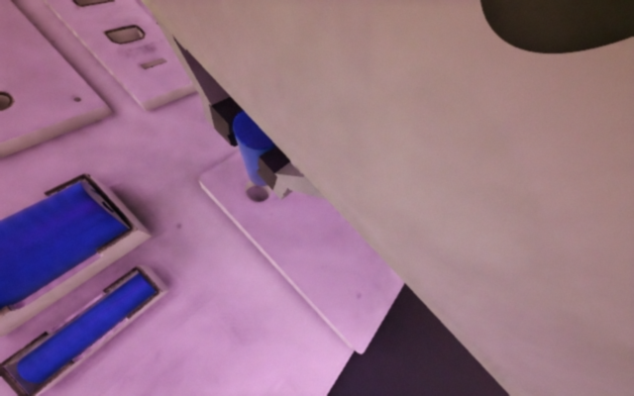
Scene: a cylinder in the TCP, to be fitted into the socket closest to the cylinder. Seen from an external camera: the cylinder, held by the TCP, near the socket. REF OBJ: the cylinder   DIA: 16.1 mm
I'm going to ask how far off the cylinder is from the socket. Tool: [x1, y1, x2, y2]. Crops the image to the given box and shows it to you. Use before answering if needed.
[210, 60, 360, 210]
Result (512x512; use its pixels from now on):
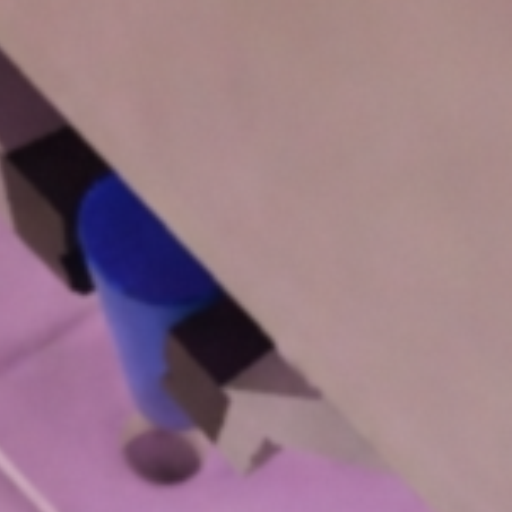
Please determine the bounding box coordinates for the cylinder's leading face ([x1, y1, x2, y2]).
[129, 338, 228, 431]
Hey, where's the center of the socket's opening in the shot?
(165,443)
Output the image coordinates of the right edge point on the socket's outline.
(208,452)
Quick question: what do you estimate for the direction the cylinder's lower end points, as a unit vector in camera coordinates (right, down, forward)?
[-0.21, 0.20, 0.96]
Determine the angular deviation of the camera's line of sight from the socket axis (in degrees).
21.5°
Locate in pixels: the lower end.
(179,384)
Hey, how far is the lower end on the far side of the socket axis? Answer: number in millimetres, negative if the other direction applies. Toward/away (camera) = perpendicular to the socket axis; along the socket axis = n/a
0.4
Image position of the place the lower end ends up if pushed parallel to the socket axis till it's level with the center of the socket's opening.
(166,441)
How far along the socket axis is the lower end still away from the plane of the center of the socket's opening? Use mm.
26.0 mm
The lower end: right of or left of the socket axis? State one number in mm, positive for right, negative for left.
0.2
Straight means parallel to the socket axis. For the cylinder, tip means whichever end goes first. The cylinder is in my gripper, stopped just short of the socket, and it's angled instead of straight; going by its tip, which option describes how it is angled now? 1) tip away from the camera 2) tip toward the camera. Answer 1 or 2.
1
